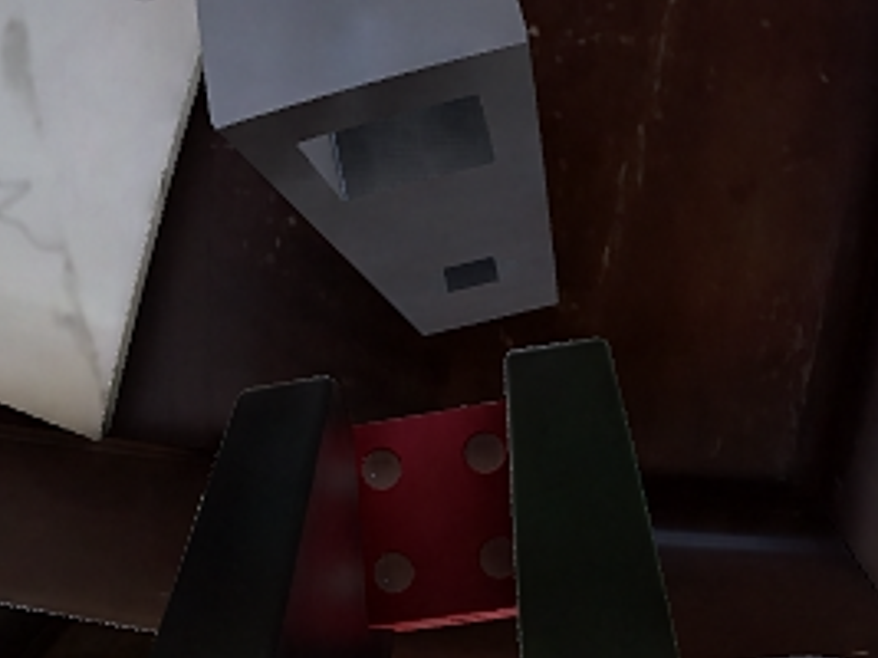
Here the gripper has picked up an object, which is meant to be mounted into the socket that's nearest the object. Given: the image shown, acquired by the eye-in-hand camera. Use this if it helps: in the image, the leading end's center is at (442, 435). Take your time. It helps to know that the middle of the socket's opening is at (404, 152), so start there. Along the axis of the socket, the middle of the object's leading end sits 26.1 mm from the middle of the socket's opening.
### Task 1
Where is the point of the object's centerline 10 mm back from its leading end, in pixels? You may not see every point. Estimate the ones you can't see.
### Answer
(459, 558)
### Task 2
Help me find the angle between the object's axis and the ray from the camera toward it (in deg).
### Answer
76
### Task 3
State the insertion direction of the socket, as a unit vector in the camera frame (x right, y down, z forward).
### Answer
[-0.21, -0.96, 0.17]
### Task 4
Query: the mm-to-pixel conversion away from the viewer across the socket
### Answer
4.4
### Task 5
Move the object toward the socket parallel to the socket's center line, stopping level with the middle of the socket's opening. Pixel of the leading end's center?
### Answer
(379, 139)
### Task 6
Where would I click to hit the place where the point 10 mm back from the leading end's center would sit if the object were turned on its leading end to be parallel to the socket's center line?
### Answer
(469, 557)
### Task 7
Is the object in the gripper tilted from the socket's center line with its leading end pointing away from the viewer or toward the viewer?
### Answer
Away
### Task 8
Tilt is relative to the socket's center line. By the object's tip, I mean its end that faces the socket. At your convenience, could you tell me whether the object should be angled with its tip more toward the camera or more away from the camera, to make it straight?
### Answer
Toward
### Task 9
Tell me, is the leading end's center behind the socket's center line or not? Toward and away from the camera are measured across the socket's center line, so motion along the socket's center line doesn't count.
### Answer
No
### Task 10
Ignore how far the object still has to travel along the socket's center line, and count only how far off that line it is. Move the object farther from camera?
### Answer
Yes
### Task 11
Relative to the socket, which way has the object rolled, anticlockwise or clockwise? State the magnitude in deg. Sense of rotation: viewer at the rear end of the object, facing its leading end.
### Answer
1° clockwise
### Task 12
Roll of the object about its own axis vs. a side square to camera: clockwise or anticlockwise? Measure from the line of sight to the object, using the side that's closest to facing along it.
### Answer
Anticlockwise
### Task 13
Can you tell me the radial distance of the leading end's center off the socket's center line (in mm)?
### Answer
4.5
